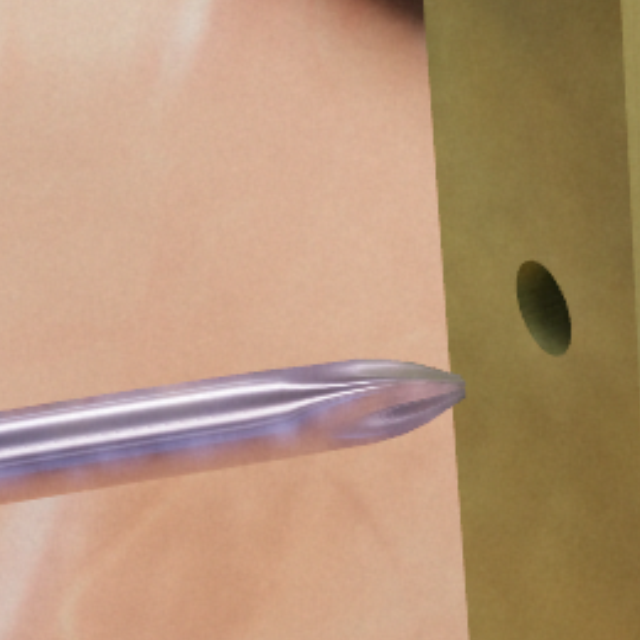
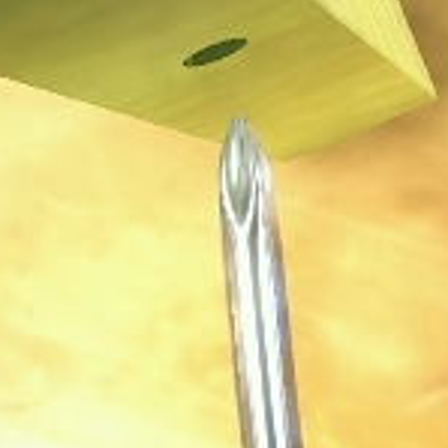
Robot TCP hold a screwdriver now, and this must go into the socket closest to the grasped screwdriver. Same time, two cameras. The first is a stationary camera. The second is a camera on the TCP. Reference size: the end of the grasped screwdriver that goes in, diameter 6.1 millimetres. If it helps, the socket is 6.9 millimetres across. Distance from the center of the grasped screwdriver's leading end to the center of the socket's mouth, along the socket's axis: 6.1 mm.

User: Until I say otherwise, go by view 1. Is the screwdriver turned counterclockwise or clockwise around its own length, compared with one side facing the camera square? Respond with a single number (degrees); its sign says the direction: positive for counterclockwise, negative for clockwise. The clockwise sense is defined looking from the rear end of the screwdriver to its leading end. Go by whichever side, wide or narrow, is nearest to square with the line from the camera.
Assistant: -26

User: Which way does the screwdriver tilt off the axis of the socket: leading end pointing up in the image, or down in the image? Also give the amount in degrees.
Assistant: 11° down

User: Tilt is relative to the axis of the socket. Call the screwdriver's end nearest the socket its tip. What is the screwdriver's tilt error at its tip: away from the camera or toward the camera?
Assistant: The tip is off by 11° toward the camera.

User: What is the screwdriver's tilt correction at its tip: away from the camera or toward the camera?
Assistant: The tip needs 11° away from the camera.

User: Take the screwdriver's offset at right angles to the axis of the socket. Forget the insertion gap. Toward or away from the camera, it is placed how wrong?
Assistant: Too far away from the camera

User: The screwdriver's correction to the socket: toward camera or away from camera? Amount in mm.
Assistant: Toward camera, 3.2 mm.

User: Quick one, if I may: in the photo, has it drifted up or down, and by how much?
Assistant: Down, 3.1 mm
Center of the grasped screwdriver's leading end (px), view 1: [463, 386]
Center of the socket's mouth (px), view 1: [543, 308]
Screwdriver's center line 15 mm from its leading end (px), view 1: [248, 419]
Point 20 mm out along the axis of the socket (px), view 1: [288, 400]
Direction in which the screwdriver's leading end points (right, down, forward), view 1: [0.94, -0.11, 0.32]
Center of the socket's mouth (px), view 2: [215, 52]
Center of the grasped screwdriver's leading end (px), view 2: [239, 117]
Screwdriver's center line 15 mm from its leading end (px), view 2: [253, 263]
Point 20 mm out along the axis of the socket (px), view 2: [287, 239]
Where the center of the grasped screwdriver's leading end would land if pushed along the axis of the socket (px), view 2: [218, 63]
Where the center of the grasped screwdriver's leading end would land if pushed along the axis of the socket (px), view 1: [538, 358]
